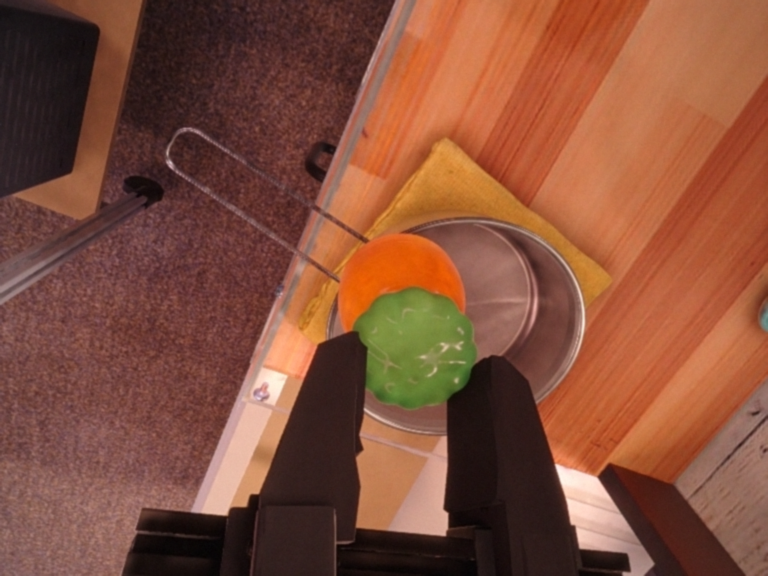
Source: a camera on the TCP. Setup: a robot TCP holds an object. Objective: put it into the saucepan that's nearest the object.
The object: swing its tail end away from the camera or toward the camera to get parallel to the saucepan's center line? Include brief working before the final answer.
If it were straight, the object would be seen about 26° from end-on
It's seen about 23° from end-on
Its tail end leans 26 - 23 = 3° toward the camera, so its leading end points away from the camera
=> away
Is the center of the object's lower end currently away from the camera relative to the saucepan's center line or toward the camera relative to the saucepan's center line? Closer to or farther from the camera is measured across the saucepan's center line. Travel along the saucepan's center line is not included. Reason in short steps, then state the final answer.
Leading end at [399, 291], saucepan at [456, 340]
Gap along the axis ≈ 18.2 mm
Pushed straight in, it lands at [393, 269]
Its miss has a component of 87.1 px toward the camera
Scale that way ≈ 2.44 px/mm
Offset = 87.1 / 2.44 = 35.7 mm
=> toward
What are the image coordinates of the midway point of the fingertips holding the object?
[406, 359]
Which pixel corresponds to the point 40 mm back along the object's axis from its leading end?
[413, 356]
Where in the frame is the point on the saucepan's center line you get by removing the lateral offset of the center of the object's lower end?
[467, 367]
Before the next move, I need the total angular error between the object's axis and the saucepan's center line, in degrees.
3°
